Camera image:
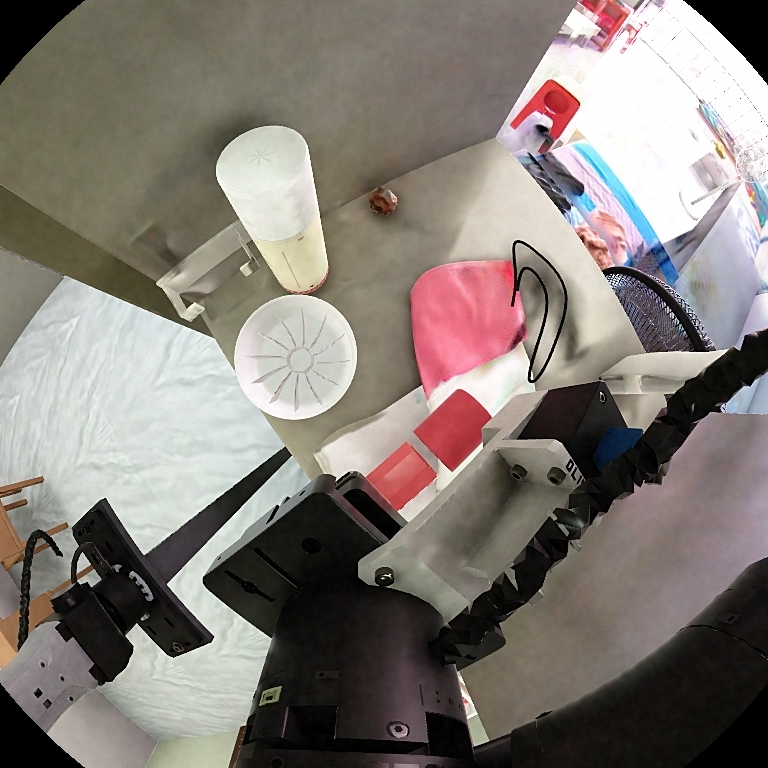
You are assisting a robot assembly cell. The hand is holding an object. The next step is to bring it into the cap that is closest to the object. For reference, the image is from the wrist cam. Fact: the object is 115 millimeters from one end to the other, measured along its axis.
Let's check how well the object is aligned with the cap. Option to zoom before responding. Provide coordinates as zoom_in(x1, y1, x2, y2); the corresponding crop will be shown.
zoom_in(370, 380, 490, 500)
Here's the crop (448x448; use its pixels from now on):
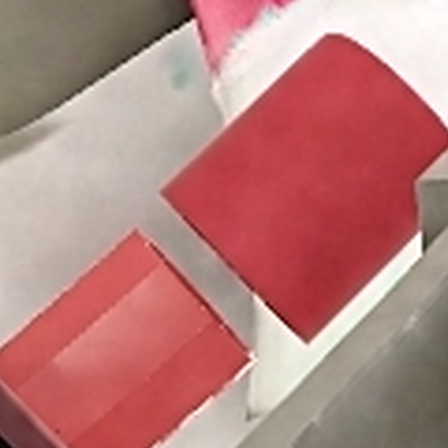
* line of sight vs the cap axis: 89°
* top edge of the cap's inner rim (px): (161, 195)
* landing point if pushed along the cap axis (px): (229, 265)
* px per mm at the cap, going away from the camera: 0.1
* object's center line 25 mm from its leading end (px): (74, 403)
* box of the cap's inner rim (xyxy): [162, 195, 302, 340]
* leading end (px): (197, 295)
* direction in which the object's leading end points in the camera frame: [0.74, -0.67, 0.02]
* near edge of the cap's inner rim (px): (233, 267)
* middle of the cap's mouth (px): (232, 268)
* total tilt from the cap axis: 2°
